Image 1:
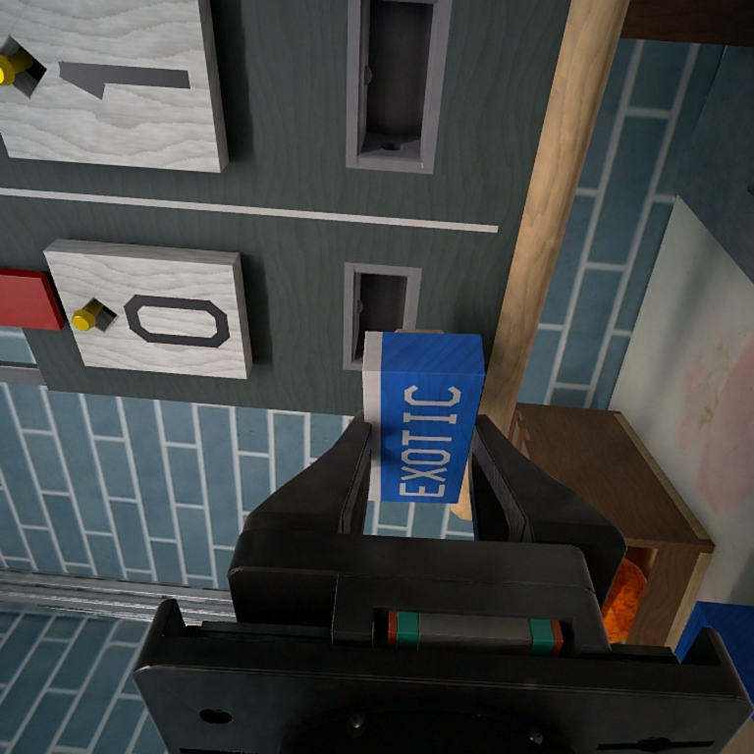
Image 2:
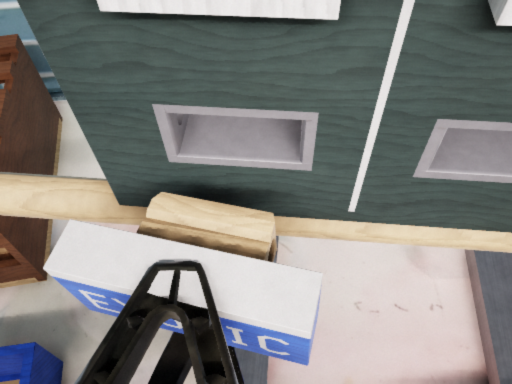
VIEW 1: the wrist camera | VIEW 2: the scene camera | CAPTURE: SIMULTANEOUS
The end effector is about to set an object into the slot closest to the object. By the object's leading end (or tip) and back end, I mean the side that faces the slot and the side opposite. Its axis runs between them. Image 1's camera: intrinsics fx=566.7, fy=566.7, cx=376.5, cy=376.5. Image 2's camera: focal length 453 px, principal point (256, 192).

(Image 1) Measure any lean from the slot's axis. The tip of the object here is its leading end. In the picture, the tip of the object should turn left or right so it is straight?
right

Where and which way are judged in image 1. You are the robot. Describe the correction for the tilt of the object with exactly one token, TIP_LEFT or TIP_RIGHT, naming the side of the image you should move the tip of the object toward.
TIP_RIGHT

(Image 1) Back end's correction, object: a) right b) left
b

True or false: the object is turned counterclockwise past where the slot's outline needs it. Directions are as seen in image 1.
True

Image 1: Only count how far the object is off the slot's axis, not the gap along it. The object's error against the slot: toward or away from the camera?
Away

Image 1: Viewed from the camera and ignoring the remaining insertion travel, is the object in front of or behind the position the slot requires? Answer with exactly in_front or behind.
behind

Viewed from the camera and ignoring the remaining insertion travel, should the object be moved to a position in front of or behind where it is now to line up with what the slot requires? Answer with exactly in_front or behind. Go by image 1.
in_front

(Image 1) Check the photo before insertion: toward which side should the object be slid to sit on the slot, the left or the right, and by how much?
The left, 15 mm

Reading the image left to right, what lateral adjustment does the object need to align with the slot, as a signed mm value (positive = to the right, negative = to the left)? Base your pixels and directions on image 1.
-15 mm

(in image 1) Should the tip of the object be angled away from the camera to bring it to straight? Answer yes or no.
yes
